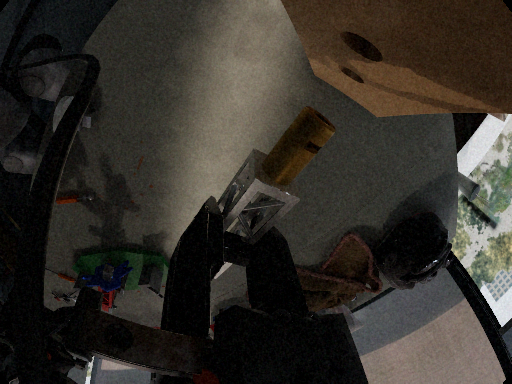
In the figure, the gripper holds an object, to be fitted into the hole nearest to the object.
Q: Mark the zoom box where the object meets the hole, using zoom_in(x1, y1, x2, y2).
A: zoom_in(170, 20, 480, 330)
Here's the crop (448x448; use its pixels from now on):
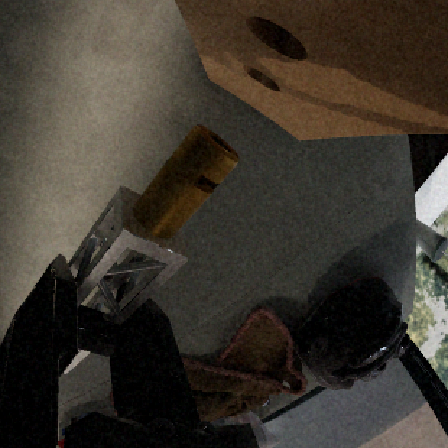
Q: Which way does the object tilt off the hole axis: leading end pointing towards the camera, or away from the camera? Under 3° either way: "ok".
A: towards
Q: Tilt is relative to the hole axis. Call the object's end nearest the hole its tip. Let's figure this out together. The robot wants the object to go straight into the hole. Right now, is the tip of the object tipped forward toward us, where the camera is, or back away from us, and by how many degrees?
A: Forward toward us, 8 degrees.
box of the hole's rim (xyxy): [246, 16, 307, 60]
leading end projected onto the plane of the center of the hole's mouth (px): (283, 40)
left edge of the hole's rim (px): (245, 20)
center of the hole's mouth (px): (276, 38)
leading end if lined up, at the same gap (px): (214, 137)
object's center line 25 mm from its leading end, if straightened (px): (168, 217)
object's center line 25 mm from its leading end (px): (163, 208)
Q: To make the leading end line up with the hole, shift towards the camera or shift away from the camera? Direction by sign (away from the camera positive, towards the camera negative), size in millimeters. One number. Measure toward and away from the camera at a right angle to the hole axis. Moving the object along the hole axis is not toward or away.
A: 1.8
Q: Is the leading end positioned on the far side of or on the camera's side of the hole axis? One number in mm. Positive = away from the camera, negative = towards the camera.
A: -1.8
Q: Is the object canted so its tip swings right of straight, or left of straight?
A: Right
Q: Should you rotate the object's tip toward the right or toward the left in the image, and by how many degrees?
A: Toward the left, 6°
